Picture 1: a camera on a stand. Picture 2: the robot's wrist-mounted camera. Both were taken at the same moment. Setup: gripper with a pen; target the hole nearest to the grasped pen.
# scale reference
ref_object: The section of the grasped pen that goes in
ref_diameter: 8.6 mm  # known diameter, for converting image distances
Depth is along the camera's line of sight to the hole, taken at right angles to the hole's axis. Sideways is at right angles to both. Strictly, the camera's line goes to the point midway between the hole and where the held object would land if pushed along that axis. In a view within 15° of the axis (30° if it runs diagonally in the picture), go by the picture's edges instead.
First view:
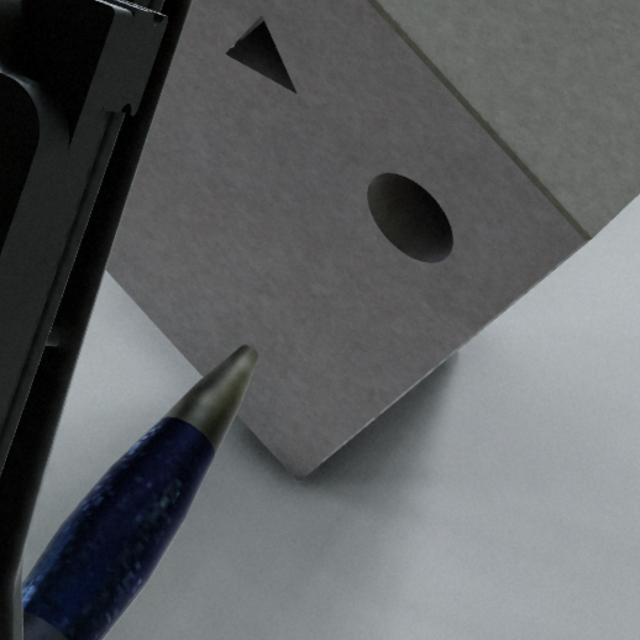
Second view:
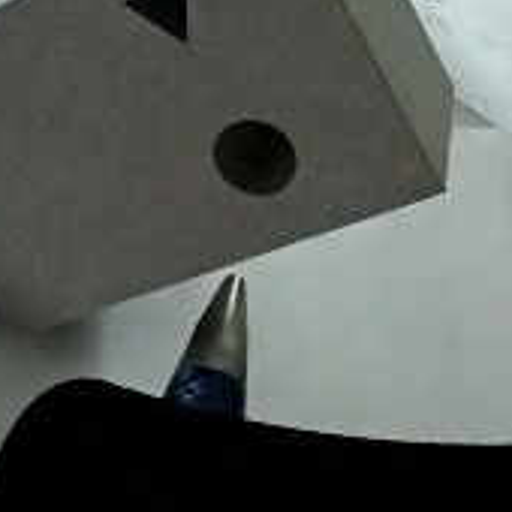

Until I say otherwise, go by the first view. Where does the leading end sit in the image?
(249, 352)
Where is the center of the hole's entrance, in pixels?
(410, 218)
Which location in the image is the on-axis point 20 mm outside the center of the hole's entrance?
(306, 312)
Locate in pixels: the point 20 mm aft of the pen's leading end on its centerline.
(159, 477)
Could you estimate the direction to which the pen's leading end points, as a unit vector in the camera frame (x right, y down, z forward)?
[0.49, -0.69, 0.54]
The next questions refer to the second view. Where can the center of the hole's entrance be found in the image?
(254, 158)
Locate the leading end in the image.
(234, 281)
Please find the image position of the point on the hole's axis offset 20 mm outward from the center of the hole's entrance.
(217, 235)
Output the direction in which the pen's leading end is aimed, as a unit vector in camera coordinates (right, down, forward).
[0.15, -0.54, 0.82]
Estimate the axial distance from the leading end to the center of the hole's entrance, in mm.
34.3
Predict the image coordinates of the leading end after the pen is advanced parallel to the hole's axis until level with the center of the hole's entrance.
(296, 135)
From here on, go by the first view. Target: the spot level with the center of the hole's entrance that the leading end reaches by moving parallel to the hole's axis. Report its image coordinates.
(432, 186)
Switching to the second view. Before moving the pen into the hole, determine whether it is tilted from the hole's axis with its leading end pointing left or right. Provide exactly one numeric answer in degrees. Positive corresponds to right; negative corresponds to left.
-7.1
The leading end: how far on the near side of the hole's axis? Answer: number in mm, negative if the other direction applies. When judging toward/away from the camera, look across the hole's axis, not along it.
6.6
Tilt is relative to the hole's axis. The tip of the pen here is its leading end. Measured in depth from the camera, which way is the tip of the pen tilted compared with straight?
Toward the camera
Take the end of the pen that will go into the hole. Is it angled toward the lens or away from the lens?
Toward the lens
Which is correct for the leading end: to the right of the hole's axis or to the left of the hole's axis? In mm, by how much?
4.1 mm right
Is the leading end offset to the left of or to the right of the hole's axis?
right
